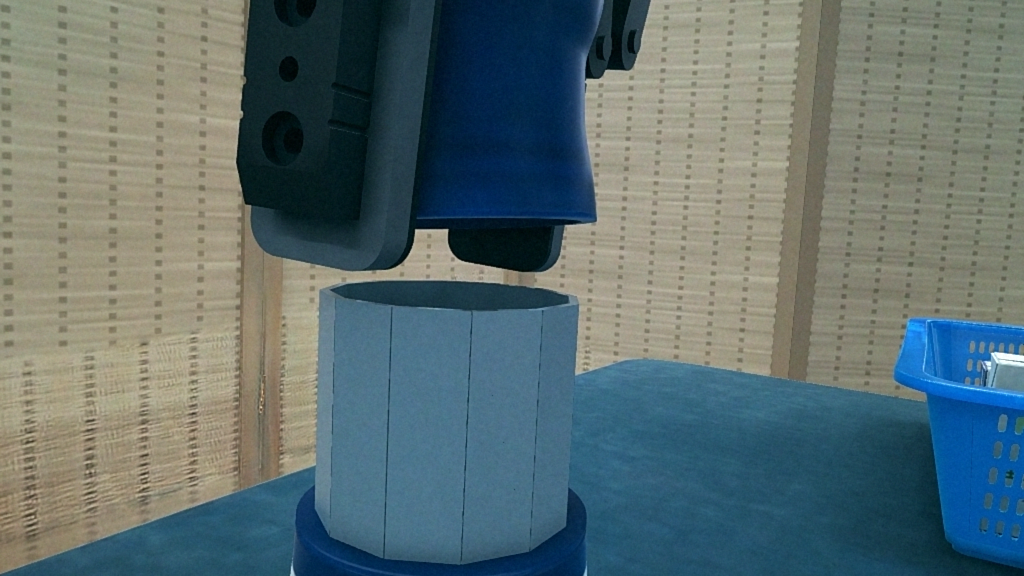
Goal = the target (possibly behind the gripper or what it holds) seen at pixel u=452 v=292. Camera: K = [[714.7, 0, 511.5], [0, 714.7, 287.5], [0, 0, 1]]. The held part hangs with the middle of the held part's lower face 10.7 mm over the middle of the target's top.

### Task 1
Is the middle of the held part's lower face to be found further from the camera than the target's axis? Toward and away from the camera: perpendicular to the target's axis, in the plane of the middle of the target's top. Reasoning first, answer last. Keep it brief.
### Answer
Bottom at (452, 224), target at (452, 292)
Gap along the axis ≈ 10.7 mm
Pushed straight on, it lands at (450, 289)
Its miss has a component of 3.4 px further from the camera
Scale that way ≈ 0.69 px/mm
Offset = 3.4 / 0.69 = 4.9 mm
Answer: yes
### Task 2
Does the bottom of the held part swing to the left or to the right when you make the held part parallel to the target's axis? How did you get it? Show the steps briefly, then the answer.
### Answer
Bottom at (452, 224)
30 mm back along its center line: (448, 38)
If it were straight, that would be at (460, 35)
The difference has a component of 11.8 px to the left
At about 6.27 px/mm, that's 11.8 / 6.27 = 1.9 mm
Its top leans asin(1.9 / 30) = 4° that way, so its bottom points to the right
Answer: left
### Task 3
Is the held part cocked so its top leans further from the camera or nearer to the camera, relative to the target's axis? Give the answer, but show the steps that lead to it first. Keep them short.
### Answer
Bottom at (452, 224)
30 mm back along its center line: (448, 38)
If it were straight, that would be at (460, 35)
The difference has a component of 2.6 px further from the camera
At about 1.5 px/mm, that's 2.6 / 1.5 = 1.7 mm
Its top leans asin(1.7 / 30) = 3° that way, so its bottom points nearer to the camera
Answer: further
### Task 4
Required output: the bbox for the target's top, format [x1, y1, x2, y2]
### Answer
[322, 279, 579, 311]
